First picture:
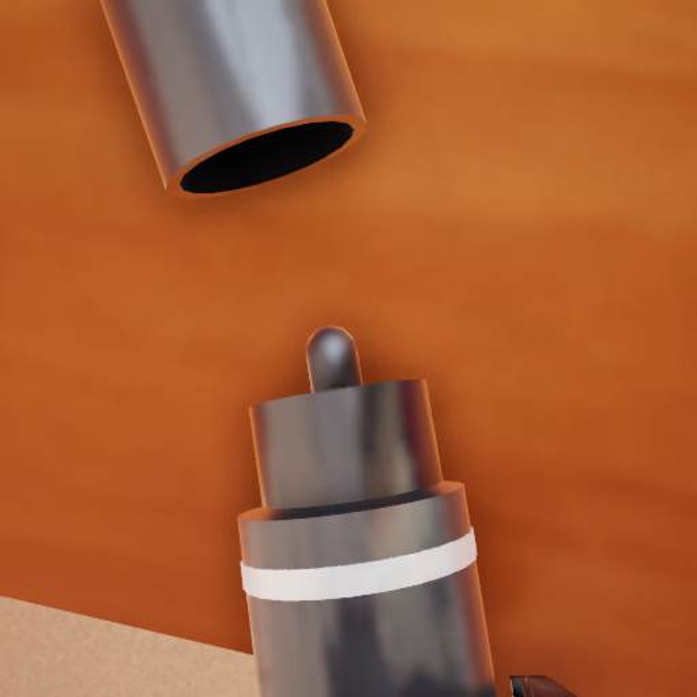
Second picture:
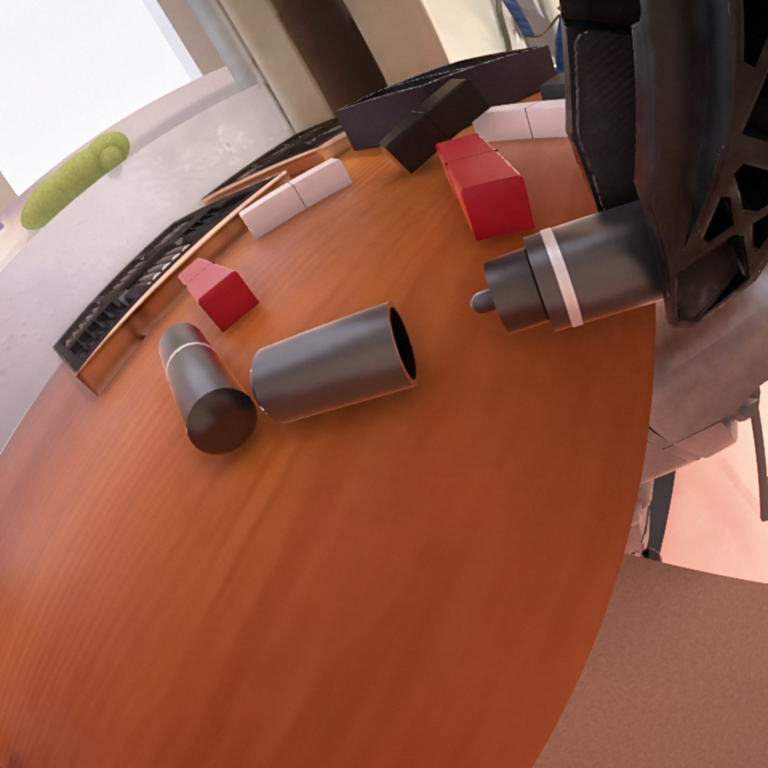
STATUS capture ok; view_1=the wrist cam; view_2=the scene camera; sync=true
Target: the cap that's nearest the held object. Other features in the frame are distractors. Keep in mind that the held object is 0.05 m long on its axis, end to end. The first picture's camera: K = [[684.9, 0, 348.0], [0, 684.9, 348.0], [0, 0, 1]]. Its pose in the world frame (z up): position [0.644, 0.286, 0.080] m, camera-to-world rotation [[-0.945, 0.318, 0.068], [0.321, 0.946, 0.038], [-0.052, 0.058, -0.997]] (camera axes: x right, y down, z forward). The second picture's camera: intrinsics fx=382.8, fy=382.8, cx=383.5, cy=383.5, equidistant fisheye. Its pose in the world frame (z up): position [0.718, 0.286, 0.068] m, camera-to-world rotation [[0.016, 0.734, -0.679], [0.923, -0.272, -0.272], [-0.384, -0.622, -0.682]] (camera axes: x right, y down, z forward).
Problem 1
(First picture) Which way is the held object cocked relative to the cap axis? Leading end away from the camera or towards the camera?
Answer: Away

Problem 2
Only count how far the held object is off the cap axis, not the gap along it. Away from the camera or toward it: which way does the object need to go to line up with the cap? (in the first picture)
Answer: away

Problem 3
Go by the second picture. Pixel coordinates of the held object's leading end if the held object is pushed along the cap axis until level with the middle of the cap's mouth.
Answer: [397, 330]

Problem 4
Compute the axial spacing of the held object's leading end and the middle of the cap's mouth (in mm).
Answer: 17.8 mm

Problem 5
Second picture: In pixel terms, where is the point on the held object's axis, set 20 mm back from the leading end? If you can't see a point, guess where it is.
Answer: [556, 279]

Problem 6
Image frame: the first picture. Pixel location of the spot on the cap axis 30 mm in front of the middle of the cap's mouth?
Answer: [363, 440]

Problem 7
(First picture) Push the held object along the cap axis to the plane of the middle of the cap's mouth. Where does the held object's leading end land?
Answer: [266, 148]

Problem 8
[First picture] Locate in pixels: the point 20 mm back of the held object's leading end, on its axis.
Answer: [356, 538]

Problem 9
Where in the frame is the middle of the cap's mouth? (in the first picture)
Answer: [268, 159]

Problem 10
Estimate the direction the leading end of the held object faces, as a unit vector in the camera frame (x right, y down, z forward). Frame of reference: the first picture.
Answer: [-0.14, -0.98, 0.12]

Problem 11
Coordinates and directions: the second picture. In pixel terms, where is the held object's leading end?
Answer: [471, 307]

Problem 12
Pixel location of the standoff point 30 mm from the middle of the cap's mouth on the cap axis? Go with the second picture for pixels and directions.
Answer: [526, 305]

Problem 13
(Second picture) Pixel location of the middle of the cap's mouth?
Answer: [403, 343]

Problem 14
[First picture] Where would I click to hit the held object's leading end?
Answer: [327, 326]

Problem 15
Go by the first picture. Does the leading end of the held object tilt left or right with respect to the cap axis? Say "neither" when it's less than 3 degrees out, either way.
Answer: Right

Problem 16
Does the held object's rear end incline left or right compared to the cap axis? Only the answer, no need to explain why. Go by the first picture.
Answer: Left

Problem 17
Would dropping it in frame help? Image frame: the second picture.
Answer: Yes

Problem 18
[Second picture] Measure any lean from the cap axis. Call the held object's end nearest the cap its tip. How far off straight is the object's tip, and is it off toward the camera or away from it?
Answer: 14°, away from the camera

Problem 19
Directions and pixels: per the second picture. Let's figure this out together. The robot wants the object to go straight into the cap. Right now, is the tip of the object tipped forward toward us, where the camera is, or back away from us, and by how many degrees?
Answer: Back away from us, 14 degrees.
